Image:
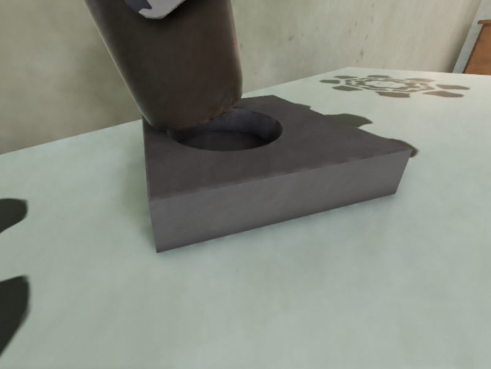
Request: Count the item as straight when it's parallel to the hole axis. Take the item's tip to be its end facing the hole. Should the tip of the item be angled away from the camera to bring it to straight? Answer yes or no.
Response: no
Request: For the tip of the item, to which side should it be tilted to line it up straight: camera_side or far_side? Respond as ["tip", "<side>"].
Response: ["tip", "camera_side"]
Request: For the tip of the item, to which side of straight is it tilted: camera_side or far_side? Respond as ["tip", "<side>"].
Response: ["tip", "far_side"]
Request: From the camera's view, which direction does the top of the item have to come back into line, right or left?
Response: Right
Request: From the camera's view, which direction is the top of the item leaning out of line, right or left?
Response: Left
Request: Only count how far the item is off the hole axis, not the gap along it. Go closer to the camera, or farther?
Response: Closer.
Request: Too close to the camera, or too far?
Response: Too far.
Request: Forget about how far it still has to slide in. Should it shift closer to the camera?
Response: Yes
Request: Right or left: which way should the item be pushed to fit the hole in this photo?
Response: It should be pushed to the right.
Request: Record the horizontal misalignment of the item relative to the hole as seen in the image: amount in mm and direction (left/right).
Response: 17.6 mm left
